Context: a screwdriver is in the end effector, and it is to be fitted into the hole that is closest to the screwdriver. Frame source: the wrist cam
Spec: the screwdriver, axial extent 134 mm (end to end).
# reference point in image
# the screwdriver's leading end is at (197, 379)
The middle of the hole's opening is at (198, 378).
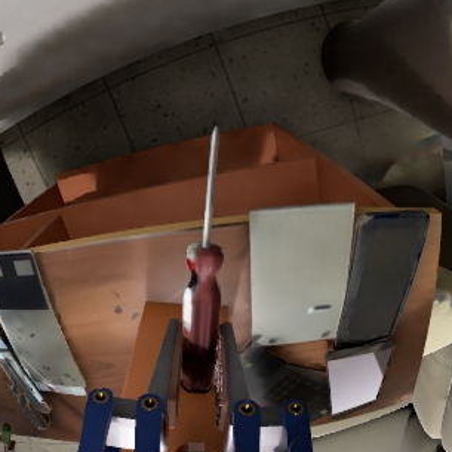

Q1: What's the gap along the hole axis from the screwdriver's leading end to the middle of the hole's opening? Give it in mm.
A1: 4.6 mm
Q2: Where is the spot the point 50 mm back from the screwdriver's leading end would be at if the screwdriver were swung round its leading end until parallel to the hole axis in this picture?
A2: (200, 313)
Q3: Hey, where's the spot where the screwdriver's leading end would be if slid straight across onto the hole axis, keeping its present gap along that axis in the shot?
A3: (198, 374)
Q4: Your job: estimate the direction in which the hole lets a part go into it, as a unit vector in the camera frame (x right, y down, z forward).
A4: [-0.07, 0.90, 0.42]
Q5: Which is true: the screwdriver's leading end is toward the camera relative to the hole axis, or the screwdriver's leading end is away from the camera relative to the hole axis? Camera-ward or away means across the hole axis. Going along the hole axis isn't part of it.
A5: toward
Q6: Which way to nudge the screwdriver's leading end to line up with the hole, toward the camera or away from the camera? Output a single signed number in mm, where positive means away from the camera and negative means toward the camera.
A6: 4.1
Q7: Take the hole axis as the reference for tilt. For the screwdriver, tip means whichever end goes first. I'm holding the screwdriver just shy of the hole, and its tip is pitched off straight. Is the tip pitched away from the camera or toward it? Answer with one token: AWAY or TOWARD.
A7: TOWARD
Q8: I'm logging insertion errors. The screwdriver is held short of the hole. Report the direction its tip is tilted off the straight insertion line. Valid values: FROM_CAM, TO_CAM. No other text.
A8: TO_CAM
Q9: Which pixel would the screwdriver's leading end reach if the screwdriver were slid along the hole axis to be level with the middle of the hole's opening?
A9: (197, 384)
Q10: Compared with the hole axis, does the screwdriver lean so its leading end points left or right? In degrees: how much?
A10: left, 1 degree
